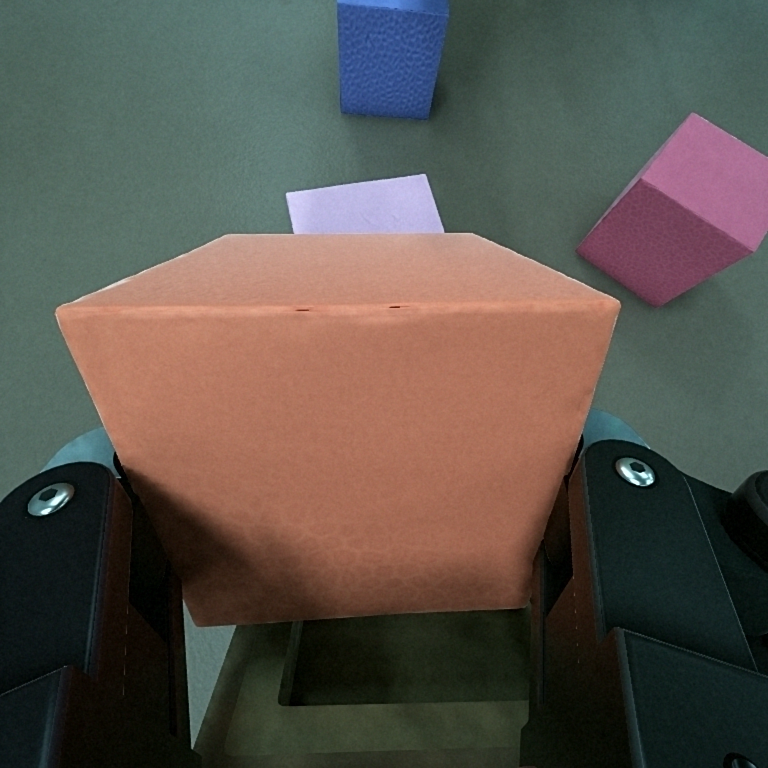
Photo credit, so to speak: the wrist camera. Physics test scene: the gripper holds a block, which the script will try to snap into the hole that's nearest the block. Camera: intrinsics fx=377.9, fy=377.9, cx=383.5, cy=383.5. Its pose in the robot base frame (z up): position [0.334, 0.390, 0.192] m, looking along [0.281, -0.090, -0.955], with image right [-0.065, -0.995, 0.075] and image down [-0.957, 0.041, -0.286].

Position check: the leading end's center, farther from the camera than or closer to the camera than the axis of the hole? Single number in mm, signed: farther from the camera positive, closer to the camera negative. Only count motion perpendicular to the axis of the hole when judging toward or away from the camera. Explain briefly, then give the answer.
Leading end at [363, 498], hole at [429, 569]
Gap along the axis ≈ 19.0 mm
Pushed straight in, it lands at [361, 558]
Its miss has a component of 3.6 px farther from the camera
Scale that way ≈ 2.78 px/mm
Offset = 3.6 / 2.78 = 1.3 mm
=> +1.3
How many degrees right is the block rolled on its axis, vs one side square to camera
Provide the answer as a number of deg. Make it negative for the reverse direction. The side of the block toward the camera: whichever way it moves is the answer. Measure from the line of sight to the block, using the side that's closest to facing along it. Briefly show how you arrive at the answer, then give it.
Across its leading end, its midline runs from [239, 503] to [482, 492]
Square to the camera, that would run from [239, 504] to [482, 491]
So it's rolled about 1° left
=> -1
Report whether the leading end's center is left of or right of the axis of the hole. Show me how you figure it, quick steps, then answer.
Leading end at [363, 498], hole at [429, 569]
Gap along the axis ≈ 19.0 mm
Pushed straight in, it lands at [361, 558]
Its miss has a component of 68.6 px left
Scale that way ≈ 3.73 px/mm
Offset = 68.6 / 3.73 = 18.4 mm
=> left
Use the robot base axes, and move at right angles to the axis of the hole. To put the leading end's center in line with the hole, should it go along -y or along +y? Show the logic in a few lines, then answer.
Move right ≈ 18.4 mm, along [-0.15, -0.98, 0.11]
Move farther from the camera ≈ -1.3 mm, along [0.54, -0.18, -0.82]
y: 18.4 × -0.98 + -1.3 × -0.18 = -17.8 mm
=> -y
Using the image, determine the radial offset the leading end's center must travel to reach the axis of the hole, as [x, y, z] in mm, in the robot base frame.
[-3.4, -17.8, 3.1]
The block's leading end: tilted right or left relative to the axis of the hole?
right
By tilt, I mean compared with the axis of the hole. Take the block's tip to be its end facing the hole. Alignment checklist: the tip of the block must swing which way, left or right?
left
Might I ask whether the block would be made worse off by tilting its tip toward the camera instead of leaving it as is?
No
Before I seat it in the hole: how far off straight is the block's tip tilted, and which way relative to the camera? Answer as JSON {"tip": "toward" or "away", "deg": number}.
{"tip": "away", "deg": 12}
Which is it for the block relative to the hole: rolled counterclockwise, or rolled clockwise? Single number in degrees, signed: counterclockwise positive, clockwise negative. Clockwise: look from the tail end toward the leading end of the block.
+1
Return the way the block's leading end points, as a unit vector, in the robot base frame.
[-0.70, -0.01, -0.72]
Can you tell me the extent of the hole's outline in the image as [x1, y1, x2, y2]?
[276, 497, 628, 706]
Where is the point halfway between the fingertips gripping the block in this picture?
[357, 359]
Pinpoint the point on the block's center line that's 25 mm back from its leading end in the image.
[360, 417]
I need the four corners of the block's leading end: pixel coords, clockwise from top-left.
[265, 431], [456, 424], [528, 610], [193, 631]
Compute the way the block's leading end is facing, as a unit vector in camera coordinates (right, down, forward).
[0.00, 0.87, 0.49]
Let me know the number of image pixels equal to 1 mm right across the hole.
3.8
